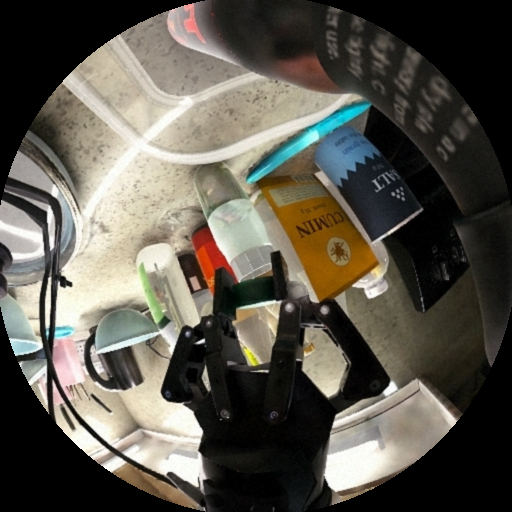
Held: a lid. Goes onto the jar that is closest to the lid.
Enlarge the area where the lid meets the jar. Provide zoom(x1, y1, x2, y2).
zoom(200, 230, 300, 330)
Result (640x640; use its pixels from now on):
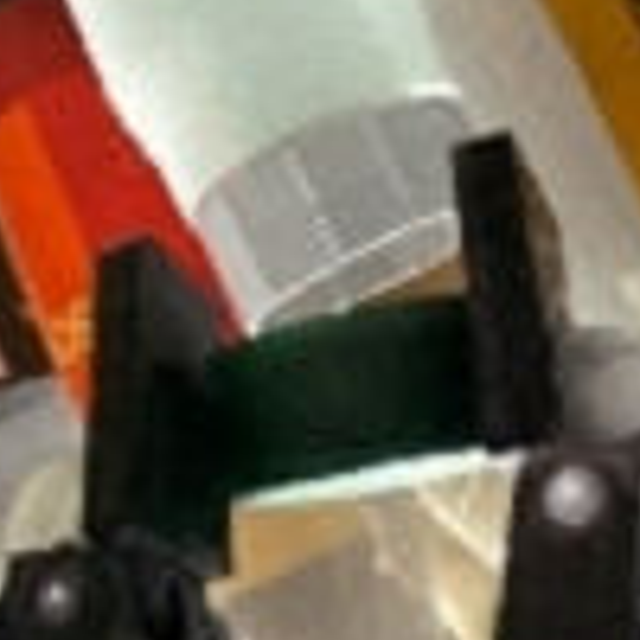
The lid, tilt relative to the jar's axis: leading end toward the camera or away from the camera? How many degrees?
away, 6 degrees
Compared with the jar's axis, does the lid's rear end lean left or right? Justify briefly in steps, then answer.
Leading end at x=366, y=339
10 mm back along its center line: x=382, y=417
If it were straight, that would be at x=402, y=411
The difference has a component of 20.4 px left
At about 8.15 px/mm, that's 20.4 / 8.15 = 2.5 mm
Its rear end leans asin(2.5 / 10) = 14° that way, so its leading end points right
Answer: left
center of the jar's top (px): x=379, y=269
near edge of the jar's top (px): x=370, y=245
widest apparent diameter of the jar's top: 297 px
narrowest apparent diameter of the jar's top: 46 px
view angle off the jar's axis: 81 degrees
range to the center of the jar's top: 13.9 cm
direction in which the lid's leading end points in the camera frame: [-0.20, -0.92, 0.34]
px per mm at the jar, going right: 8.3
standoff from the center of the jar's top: 6.2 mm
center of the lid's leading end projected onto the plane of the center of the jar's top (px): x=343, y=295
